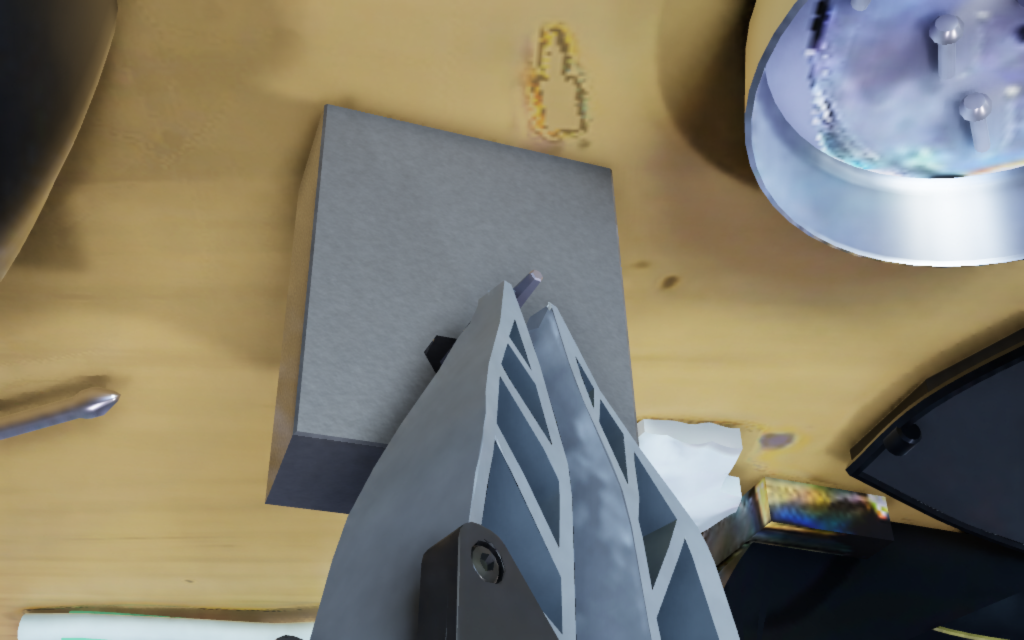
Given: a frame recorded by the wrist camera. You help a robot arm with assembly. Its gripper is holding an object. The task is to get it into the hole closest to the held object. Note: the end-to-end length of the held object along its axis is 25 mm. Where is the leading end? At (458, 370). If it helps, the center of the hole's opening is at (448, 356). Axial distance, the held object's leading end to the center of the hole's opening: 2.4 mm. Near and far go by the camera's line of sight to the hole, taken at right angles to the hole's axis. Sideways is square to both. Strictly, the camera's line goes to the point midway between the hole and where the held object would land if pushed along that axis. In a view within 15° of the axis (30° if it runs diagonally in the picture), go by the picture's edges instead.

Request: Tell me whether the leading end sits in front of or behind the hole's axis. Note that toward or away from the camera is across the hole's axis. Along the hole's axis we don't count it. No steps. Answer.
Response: in front
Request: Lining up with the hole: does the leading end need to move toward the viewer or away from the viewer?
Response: away
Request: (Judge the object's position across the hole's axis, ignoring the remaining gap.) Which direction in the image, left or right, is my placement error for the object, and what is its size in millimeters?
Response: Right, 2.5 mm
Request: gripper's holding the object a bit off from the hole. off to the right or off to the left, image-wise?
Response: to the right
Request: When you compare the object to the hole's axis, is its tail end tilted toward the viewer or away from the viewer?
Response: away
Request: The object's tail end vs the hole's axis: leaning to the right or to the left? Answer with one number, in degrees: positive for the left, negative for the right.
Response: -5
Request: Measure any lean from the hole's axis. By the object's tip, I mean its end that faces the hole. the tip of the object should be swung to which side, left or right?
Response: right
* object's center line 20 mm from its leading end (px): (519, 292)
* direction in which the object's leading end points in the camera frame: [-0.47, 0.60, 0.65]
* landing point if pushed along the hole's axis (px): (453, 377)
